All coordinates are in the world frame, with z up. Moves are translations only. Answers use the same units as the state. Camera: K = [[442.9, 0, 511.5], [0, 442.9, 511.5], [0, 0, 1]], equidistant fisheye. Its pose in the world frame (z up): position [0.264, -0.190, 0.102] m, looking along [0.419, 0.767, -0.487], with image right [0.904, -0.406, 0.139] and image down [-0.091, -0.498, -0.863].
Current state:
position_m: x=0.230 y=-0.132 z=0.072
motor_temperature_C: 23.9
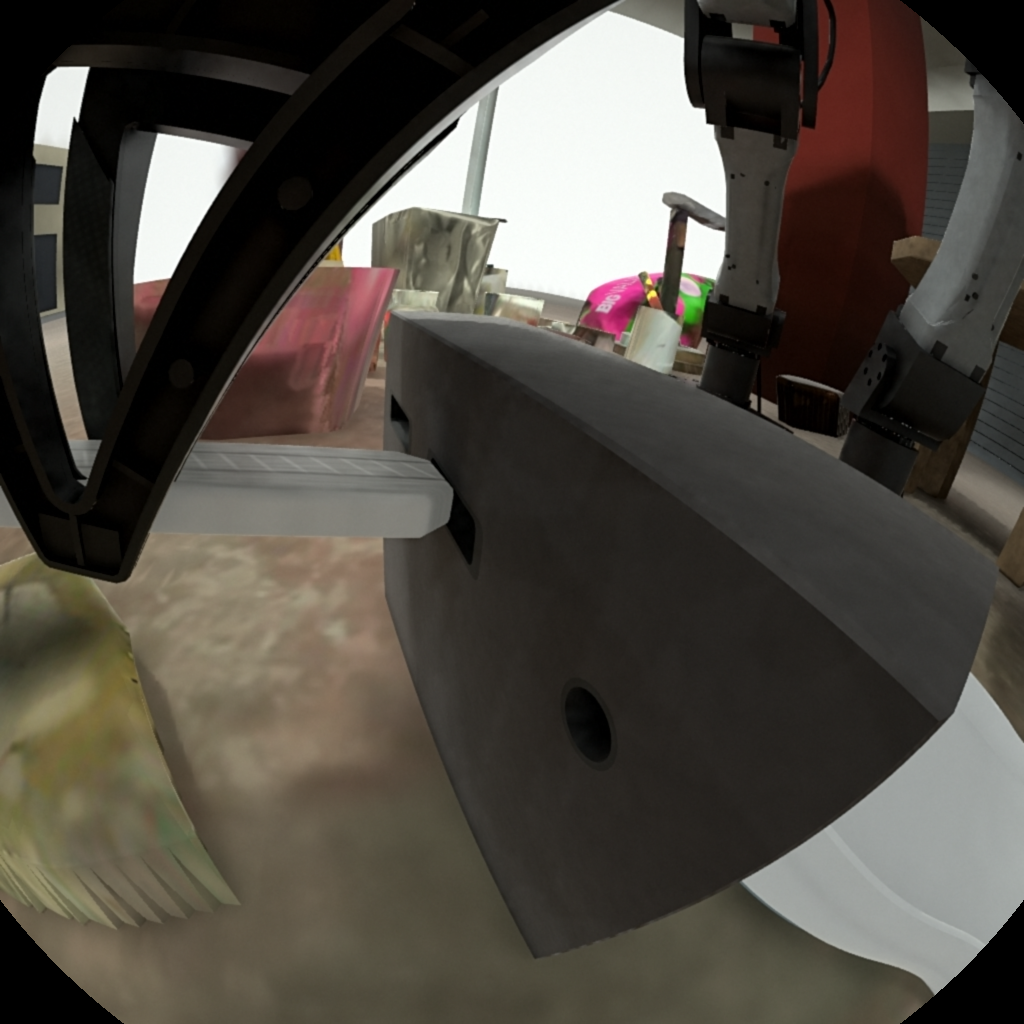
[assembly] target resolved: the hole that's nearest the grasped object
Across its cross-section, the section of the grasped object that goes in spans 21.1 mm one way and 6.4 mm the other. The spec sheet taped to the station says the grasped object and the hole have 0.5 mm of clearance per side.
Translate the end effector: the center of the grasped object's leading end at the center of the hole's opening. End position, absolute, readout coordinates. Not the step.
x=0.231 y=-0.135 z=0.071
